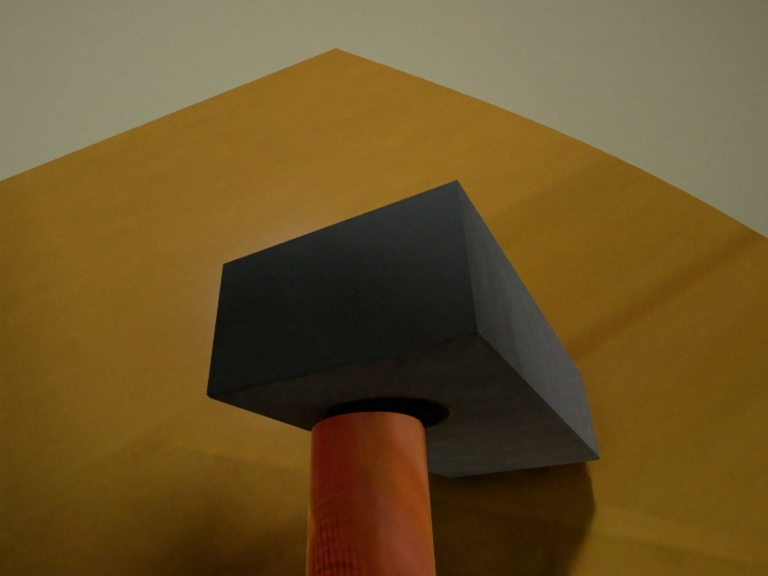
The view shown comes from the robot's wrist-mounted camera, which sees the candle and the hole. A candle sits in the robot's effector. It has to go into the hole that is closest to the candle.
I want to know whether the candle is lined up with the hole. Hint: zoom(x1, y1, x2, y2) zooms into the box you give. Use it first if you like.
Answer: zoom(200, 306, 470, 576)
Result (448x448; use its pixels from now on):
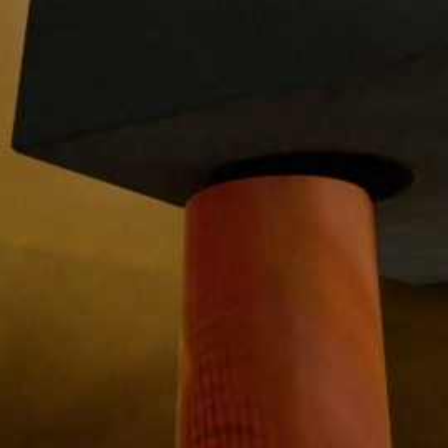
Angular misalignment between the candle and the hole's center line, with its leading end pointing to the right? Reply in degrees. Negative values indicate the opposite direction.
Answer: -1
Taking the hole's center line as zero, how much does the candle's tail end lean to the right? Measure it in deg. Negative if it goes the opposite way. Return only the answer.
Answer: +1
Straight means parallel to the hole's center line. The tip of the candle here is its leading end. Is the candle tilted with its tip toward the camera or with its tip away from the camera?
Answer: It's tilted 3° with its tip away from the camera.
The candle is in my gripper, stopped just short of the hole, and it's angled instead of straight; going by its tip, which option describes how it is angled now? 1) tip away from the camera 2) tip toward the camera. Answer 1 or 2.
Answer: 1
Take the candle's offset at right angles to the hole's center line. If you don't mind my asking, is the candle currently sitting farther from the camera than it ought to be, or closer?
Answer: farther
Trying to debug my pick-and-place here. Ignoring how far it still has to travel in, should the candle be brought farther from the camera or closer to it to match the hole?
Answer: Closer
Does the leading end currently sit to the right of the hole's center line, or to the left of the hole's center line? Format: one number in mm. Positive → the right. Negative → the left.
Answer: -4
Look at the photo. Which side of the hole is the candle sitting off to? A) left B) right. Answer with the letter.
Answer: A
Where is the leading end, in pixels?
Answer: [278, 204]
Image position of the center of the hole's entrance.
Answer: [309, 184]
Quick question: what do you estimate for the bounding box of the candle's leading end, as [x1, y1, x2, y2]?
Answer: [183, 174, 371, 229]
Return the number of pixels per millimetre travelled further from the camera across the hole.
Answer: 1.9
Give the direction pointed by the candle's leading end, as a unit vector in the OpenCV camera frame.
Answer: [-0.05, -0.85, 0.52]
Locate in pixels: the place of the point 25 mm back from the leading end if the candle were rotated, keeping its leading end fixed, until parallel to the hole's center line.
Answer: [282, 404]
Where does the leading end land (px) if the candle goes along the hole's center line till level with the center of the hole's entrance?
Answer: [277, 190]
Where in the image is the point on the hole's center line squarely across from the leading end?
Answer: [310, 198]
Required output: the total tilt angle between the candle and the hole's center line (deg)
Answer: 3 deg
